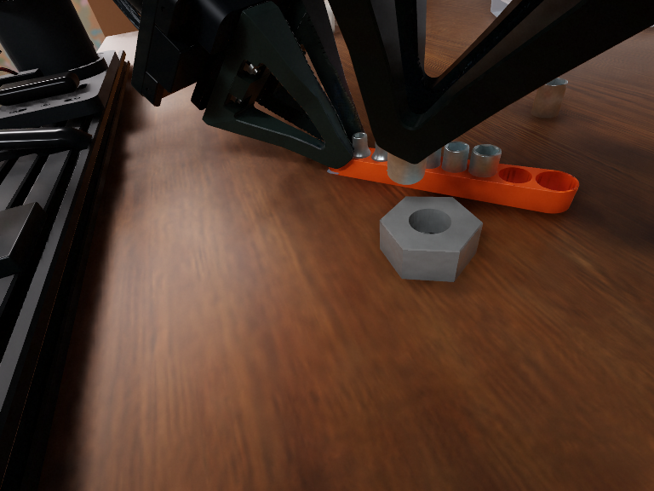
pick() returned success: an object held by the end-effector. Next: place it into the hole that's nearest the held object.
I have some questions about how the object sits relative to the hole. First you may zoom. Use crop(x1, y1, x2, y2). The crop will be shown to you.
crop(310, 110, 490, 290)
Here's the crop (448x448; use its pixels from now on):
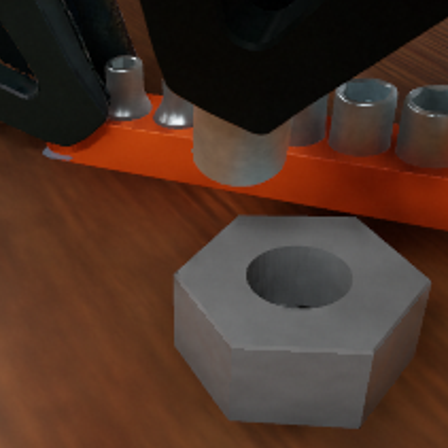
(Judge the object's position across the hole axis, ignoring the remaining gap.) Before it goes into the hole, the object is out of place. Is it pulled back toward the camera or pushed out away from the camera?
Pushed out
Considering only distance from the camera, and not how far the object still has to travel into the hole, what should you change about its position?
Move it closer to the camera
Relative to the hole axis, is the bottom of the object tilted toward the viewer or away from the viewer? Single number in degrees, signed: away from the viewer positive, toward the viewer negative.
+16
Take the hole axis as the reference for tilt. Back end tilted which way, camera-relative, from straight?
Toward the camera.
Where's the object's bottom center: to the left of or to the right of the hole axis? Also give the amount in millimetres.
Left, 10.2 mm
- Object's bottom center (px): [238, 153]
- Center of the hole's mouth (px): [298, 275]
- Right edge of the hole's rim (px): [353, 278]
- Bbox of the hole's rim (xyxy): [246, 245, 352, 308]
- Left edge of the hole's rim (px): [245, 273]
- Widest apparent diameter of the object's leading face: 95 px
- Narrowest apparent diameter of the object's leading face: 68 px
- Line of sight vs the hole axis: 52 degrees
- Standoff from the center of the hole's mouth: 19.1 mm
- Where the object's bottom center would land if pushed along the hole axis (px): [234, 256]
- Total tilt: 17 degrees
